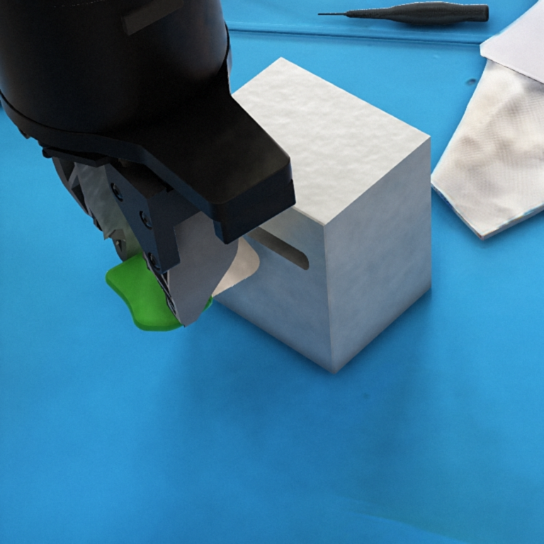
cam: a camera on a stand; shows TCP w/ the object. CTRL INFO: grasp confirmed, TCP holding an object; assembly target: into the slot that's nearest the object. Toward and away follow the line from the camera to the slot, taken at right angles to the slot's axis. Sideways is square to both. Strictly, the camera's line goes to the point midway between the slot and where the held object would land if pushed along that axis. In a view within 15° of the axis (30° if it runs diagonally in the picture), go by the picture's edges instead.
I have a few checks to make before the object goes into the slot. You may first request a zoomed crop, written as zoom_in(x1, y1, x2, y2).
zoom_in(70, 100, 340, 370)
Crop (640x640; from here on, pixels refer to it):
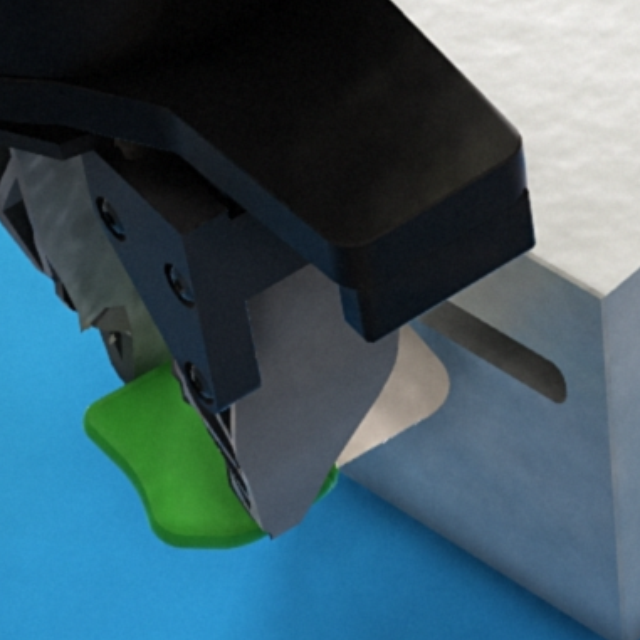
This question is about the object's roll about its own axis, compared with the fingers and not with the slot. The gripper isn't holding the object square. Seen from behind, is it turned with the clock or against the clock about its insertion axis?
It's turned with the clock.
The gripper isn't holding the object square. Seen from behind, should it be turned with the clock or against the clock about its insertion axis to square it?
It should be turned against the clock.
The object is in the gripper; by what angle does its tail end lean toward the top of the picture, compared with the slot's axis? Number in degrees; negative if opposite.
8
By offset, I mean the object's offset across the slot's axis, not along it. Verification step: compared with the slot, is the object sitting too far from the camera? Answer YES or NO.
YES
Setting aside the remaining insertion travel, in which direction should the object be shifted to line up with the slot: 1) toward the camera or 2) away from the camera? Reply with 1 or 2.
1
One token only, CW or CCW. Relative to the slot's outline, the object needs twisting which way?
CCW
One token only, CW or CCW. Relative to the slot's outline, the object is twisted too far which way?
CW
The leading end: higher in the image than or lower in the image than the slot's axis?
Higher
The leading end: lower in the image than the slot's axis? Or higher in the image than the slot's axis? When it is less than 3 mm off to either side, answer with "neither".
Higher
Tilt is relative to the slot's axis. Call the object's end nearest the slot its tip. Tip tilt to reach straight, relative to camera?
6° away from the camera.
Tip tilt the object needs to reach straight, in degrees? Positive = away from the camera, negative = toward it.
+6°
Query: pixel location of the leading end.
(413,329)
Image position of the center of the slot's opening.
(482,339)
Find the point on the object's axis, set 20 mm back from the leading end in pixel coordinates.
(298,398)
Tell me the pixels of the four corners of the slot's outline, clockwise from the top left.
(398,270), (565,369), (568,410), (402,310)
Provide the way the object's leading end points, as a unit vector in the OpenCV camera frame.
[0.79, -0.48, 0.39]
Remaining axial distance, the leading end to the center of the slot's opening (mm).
2 mm
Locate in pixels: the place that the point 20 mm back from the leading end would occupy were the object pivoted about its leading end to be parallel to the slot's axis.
(314,410)
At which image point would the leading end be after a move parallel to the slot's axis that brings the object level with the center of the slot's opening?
(424,320)
